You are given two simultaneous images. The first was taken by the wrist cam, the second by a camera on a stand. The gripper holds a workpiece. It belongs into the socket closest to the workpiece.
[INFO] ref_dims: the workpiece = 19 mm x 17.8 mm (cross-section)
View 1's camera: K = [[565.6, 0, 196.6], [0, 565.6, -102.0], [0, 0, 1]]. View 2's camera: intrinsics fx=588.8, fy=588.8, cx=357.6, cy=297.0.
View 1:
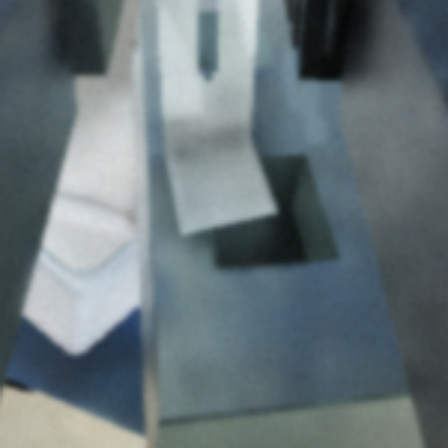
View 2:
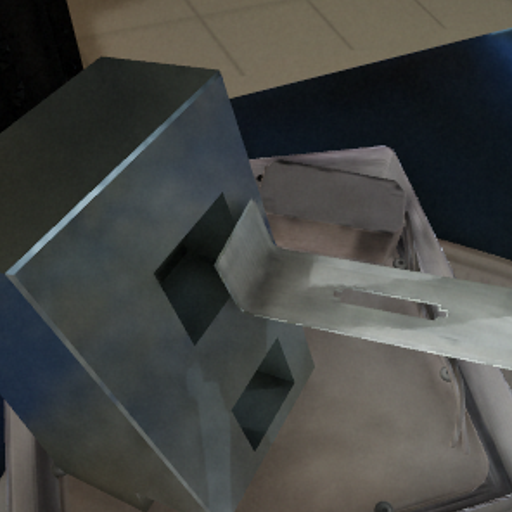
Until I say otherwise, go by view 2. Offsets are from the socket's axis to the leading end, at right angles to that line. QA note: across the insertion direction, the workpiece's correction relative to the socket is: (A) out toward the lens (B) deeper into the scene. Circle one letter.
A
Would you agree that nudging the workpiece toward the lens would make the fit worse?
No
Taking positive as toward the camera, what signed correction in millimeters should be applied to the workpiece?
+9 mm
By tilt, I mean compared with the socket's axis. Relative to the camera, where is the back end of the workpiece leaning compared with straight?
Away from the camera
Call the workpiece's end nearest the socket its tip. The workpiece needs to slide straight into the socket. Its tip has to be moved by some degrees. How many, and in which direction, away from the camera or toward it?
4 degrees, away from the camera.
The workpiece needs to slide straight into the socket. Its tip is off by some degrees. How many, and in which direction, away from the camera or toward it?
4 degrees, toward the camera.
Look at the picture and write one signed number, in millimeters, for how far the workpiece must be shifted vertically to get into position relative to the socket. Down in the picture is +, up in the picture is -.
+5 mm
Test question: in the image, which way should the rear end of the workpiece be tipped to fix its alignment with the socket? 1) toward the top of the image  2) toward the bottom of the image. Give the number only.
2
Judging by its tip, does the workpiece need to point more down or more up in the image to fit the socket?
up
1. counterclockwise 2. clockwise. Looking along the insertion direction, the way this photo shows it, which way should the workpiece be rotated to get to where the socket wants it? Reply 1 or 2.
2
